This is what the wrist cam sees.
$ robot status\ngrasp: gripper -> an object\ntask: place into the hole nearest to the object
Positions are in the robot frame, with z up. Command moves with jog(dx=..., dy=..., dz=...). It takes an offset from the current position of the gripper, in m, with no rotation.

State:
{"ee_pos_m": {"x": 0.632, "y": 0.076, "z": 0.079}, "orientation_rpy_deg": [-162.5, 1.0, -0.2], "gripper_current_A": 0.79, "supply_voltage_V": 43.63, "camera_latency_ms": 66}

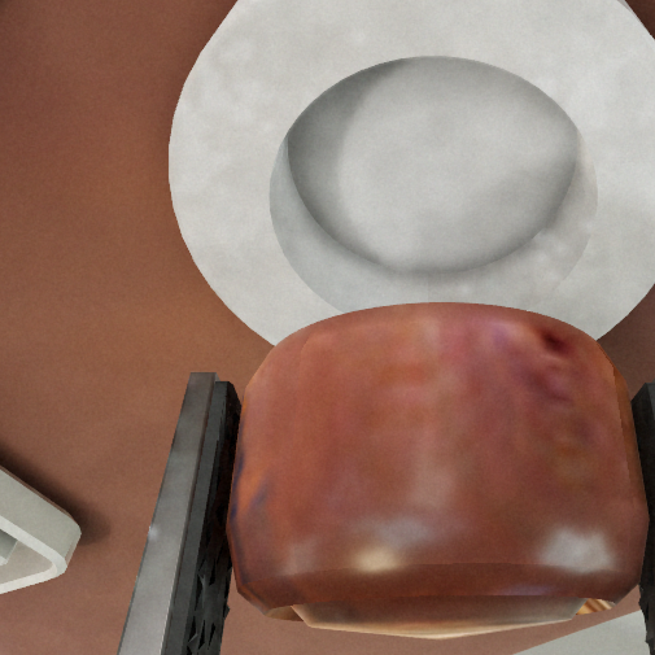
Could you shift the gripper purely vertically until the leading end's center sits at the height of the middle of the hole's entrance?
jog(dx=0.000, dy=0.000, dz=-0.041)
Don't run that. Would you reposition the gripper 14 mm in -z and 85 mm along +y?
jog(dx=0.000, dy=0.085, dz=-0.014)
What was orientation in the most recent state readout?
[-162.5, 1.0, -0.2]
